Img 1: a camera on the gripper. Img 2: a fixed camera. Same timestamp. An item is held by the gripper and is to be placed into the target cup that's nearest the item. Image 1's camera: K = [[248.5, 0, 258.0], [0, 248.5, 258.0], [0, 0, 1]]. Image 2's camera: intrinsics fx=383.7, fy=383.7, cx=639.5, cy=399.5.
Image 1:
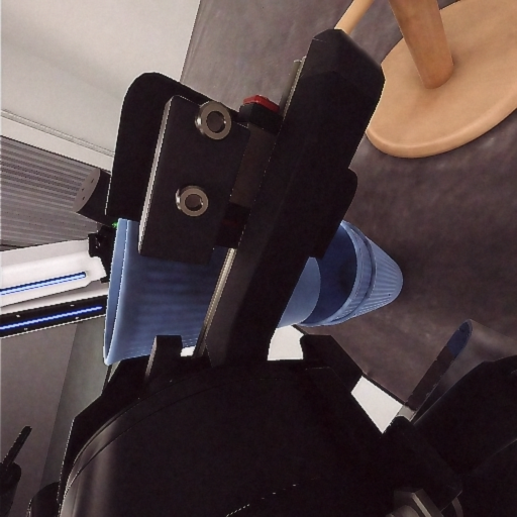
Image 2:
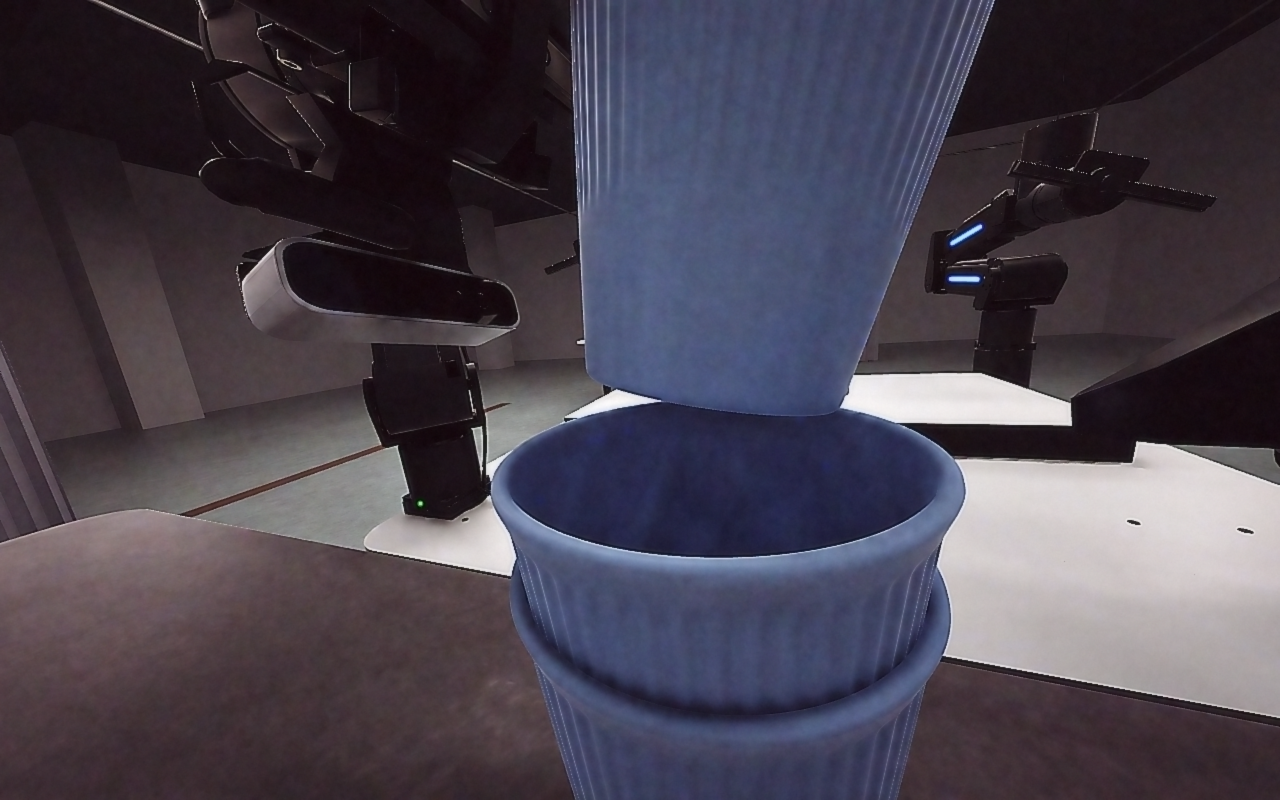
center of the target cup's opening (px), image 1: (304, 267)
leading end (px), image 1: (291, 282)
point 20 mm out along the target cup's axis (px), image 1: (286, 263)
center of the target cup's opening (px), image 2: (703, 440)
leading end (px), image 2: (706, 386)
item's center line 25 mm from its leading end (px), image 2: (723, 274)
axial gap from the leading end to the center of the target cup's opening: 8.9 mm
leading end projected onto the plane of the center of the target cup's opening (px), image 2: (708, 423)
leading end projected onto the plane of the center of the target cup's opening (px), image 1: (299, 283)
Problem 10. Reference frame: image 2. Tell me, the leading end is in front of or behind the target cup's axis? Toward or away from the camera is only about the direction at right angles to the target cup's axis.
behind
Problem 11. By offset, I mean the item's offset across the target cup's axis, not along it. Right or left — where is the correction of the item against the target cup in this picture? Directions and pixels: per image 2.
Left
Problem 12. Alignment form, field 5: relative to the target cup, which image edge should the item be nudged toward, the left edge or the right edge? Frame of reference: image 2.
Left edge
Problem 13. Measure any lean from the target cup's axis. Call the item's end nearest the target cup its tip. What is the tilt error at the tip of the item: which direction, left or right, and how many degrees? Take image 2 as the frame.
Left, 11°
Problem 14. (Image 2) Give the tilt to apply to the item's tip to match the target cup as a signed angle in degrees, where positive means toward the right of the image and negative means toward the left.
+11°
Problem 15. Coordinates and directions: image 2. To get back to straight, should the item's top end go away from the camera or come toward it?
Toward
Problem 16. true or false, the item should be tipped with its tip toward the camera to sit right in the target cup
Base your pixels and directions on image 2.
false
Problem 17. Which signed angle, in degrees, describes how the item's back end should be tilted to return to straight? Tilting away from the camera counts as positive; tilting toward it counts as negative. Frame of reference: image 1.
-11°
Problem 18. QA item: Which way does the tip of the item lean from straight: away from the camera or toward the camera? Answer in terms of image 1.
The tip leans 11° toward the camera.
